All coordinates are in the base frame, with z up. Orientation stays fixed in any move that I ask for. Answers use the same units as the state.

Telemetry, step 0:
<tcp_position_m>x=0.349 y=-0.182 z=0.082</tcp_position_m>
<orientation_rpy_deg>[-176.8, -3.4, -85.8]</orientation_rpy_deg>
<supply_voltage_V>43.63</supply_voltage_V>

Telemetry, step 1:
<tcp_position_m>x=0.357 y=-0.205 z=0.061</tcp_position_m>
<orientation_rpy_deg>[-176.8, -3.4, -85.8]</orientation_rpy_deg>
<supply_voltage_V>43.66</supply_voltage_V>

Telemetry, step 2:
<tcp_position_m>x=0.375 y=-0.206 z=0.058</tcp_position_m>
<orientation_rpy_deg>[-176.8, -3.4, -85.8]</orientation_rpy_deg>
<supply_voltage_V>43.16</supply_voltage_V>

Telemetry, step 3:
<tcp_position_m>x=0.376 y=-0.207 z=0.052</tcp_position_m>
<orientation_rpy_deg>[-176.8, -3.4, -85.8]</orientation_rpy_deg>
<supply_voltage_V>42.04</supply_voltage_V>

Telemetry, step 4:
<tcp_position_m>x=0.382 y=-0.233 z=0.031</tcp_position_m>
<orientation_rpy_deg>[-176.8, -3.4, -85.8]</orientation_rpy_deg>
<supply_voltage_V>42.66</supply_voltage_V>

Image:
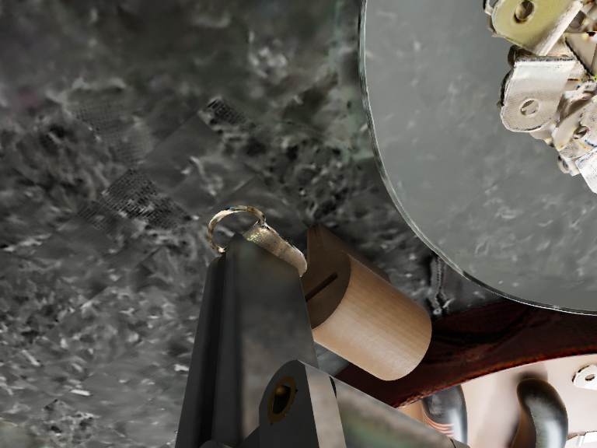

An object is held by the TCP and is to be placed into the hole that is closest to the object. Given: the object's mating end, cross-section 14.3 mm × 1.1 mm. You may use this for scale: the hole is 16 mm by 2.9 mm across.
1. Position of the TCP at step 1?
x=0.357 y=-0.205 z=0.061

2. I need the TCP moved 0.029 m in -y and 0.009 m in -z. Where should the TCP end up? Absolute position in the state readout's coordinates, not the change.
x=0.382 y=-0.262 z=0.022

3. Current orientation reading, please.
[-176.8, -3.4, -85.8]
